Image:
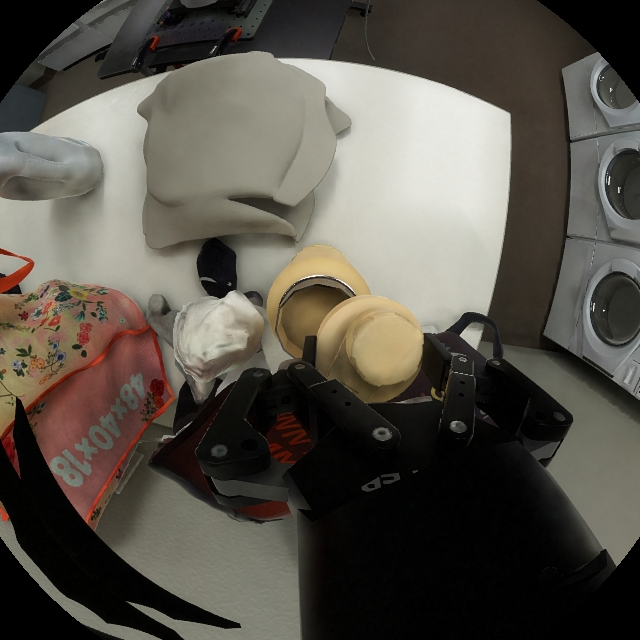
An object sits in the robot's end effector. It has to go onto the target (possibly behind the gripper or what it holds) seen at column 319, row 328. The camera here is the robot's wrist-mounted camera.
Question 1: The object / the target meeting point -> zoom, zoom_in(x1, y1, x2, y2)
zoom_in(190, 190, 500, 500)
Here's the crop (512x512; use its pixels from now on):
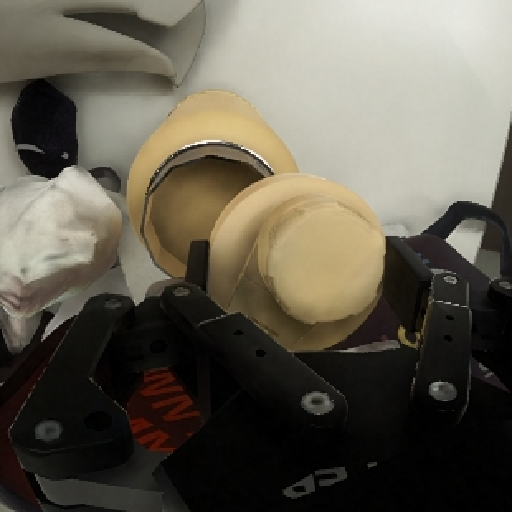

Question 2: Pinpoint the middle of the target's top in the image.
(214, 227)

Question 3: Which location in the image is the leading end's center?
(291, 257)

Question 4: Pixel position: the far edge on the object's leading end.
(304, 332)

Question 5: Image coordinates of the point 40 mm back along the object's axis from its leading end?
(314, 290)

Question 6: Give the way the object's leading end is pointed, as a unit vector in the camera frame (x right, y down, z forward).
[-0.02, -0.18, 0.98]

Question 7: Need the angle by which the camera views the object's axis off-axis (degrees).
19 degrees

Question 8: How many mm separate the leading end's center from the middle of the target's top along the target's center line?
11 mm

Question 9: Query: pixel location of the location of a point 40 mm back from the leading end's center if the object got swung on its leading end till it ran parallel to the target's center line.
(310, 307)

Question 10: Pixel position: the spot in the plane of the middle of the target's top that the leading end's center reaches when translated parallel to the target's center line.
(287, 246)

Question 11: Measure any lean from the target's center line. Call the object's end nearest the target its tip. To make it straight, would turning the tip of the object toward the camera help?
Yes

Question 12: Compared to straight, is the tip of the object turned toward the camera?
No

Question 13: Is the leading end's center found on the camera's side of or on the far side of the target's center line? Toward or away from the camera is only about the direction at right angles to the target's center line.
far side

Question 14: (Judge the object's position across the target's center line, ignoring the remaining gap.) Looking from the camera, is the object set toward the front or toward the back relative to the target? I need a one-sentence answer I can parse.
It is set toward the back.

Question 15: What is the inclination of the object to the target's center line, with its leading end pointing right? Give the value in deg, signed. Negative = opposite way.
-3

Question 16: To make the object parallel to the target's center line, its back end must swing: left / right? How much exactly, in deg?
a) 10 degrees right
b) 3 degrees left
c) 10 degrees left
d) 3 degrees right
b

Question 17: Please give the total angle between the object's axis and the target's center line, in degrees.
9 degrees
